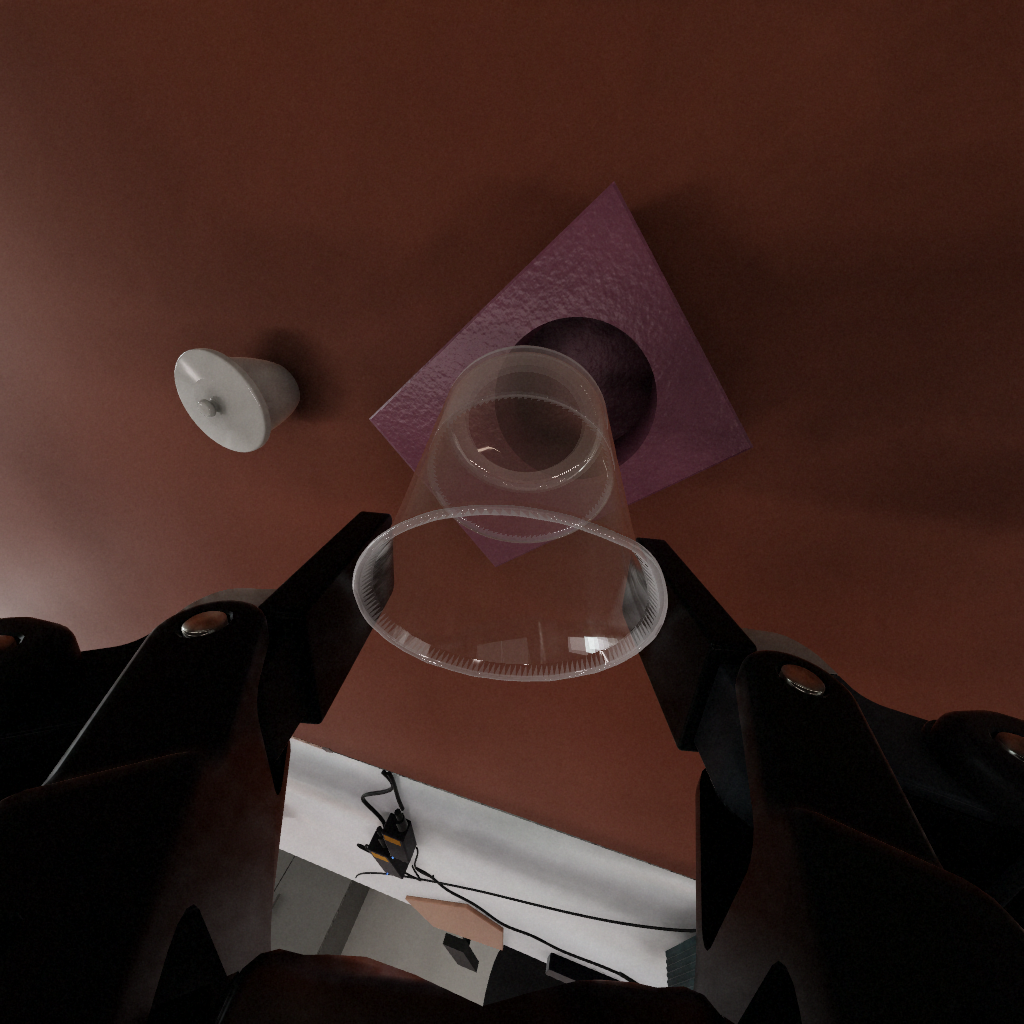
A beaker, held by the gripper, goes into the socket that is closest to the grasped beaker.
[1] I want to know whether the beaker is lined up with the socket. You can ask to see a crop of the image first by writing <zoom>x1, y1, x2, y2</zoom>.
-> <zoom>240, 140, 760, 660</zoom>
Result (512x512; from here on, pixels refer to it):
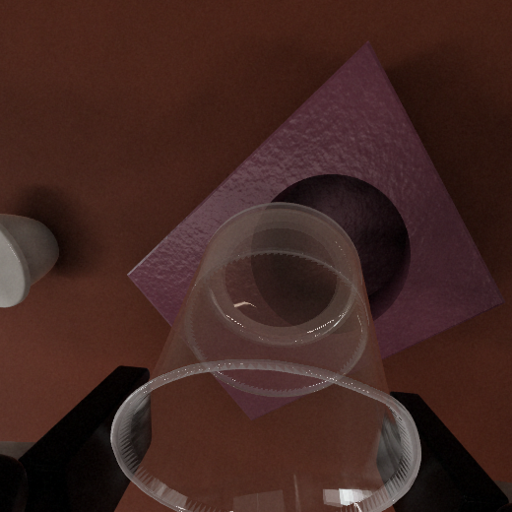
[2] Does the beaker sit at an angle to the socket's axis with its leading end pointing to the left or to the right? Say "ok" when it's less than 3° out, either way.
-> left
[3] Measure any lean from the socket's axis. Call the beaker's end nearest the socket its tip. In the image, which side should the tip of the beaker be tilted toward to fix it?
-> Right
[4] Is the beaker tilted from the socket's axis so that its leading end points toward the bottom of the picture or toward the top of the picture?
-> up
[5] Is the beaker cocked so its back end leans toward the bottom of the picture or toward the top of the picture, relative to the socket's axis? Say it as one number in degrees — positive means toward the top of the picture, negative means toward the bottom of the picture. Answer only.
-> -12
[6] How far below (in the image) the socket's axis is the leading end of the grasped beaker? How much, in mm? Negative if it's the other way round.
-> 5
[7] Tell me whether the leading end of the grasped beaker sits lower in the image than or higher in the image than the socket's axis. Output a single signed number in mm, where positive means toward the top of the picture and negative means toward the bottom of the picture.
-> -5
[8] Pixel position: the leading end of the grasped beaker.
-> x=280, y=280
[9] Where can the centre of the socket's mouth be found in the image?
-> x=325, y=263
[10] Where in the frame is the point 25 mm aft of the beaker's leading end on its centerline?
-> x=276, y=325
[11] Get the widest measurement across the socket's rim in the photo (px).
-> 161 px
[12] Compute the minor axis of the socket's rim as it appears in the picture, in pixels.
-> 158 px
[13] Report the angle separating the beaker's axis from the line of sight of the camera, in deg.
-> 31°
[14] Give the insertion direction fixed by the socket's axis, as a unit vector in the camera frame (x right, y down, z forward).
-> [0.27, -0.51, 0.82]
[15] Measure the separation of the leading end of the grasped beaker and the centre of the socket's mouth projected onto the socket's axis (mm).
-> 8 mm
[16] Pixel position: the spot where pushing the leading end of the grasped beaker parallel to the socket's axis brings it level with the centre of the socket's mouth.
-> x=286, y=272
